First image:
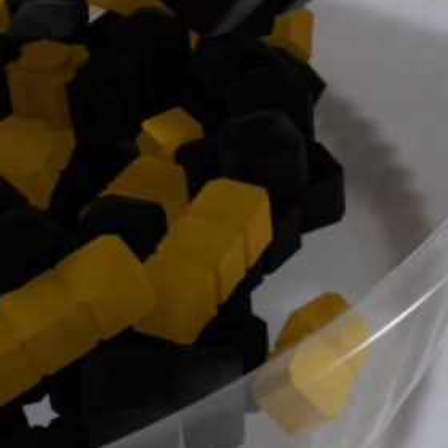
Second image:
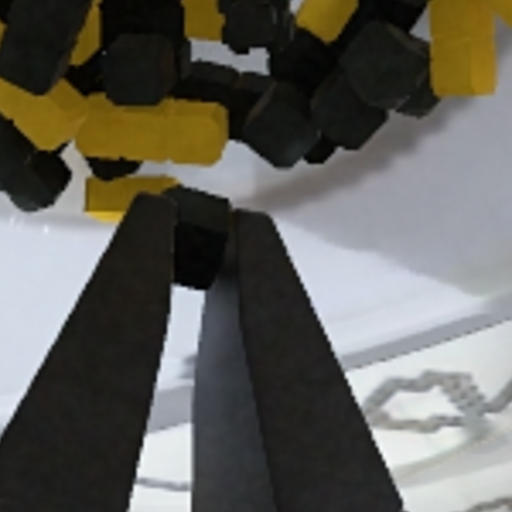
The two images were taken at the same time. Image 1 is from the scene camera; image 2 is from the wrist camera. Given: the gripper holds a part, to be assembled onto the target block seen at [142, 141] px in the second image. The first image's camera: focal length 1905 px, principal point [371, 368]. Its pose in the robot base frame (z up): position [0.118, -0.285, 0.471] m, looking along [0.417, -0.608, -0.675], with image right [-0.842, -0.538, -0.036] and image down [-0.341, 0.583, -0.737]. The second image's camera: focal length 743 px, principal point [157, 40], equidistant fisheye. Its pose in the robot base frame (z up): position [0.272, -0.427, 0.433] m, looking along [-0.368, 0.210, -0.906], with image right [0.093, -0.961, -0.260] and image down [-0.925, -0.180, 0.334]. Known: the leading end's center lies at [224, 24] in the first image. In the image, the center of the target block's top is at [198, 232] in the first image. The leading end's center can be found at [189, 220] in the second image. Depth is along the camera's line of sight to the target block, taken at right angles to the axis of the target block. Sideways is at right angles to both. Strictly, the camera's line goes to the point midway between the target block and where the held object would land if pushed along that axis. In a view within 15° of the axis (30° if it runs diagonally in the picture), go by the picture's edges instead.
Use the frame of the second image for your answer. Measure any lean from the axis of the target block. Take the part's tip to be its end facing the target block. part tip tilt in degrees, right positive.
-15
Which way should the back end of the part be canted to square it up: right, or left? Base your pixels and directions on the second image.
It should be canted left.
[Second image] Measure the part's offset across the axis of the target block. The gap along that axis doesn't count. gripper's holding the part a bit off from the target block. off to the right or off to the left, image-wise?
to the right
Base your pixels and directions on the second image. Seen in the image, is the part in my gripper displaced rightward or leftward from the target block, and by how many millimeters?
Rightward, 9.5 mm
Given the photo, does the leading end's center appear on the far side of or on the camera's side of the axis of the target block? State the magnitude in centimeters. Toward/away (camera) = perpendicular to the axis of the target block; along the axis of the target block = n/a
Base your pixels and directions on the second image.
camera's side, 0.53 cm
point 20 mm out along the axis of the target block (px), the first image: [178, 73]
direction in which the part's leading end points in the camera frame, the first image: [-0.14, 0.85, 0.51]
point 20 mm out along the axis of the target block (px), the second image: [94, 219]
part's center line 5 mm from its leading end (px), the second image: [190, 248]
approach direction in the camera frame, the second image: [0.26, -0.33, 0.91]
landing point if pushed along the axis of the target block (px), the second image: [220, 142]
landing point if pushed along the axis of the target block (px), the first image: [239, 173]
